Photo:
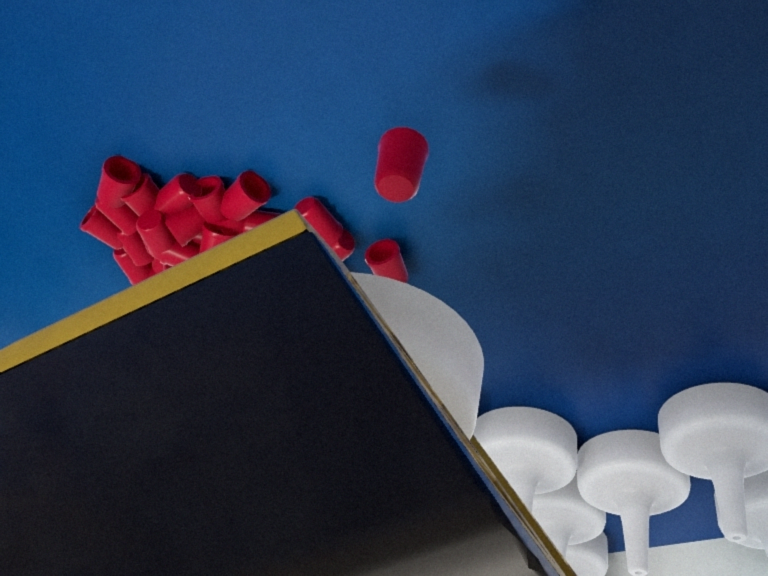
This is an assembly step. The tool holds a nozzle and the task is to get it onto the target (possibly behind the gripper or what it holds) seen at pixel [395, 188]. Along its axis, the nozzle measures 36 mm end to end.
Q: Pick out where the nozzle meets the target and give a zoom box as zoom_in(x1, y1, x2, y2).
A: zoom_in(130, 120, 520, 510)
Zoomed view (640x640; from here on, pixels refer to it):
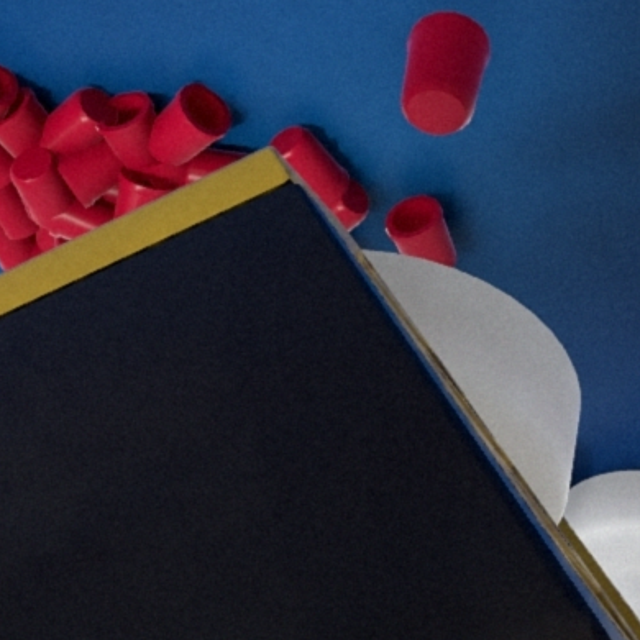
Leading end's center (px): (392, 377)
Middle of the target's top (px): (436, 112)
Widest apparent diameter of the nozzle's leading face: 378 px
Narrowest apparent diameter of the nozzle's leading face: 224 px
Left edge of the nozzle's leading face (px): (209, 335)
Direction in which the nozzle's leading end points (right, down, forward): [0.19, -0.74, 0.65]
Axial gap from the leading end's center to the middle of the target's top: 29.1 mm
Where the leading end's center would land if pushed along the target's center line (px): (436, 147)
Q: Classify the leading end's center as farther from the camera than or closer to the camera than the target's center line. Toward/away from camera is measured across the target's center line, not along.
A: Farther
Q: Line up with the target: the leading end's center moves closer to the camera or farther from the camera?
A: Closer
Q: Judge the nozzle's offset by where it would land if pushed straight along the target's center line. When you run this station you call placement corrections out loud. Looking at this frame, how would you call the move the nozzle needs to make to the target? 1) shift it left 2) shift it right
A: 1
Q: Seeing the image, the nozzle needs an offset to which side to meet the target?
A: The left
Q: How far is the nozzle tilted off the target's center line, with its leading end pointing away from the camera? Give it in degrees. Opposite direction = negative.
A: -1
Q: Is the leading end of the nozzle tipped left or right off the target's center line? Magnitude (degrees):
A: Right, 3°
